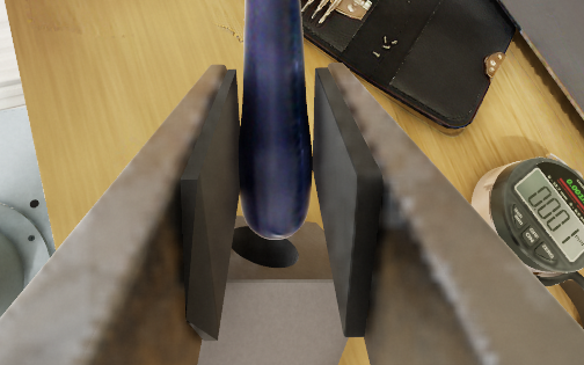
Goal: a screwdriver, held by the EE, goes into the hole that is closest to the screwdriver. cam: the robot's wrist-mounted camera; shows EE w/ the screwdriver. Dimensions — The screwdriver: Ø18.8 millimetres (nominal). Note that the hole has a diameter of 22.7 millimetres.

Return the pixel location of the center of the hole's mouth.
(263, 245)
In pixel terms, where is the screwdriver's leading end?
(276, 231)
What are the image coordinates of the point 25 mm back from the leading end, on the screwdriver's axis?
(273, 140)
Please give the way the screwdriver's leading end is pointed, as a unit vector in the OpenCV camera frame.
[0.02, 0.96, 0.27]
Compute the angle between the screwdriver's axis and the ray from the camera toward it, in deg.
60.5
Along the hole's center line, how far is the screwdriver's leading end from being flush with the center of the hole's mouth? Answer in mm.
12 mm
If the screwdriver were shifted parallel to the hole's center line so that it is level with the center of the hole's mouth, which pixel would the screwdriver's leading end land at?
(263, 271)
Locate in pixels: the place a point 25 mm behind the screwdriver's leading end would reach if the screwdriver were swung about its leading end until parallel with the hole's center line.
(305, 143)
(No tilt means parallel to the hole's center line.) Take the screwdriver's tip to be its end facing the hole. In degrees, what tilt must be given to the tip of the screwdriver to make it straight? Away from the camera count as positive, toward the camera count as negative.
-5.7°
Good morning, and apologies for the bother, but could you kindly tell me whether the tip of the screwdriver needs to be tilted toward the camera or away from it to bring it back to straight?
Toward
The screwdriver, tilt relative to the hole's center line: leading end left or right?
right
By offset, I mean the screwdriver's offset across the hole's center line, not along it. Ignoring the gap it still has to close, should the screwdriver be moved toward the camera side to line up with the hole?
No
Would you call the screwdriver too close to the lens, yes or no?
Yes
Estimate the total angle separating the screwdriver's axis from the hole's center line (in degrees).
19.1
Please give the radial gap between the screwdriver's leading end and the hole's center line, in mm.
14
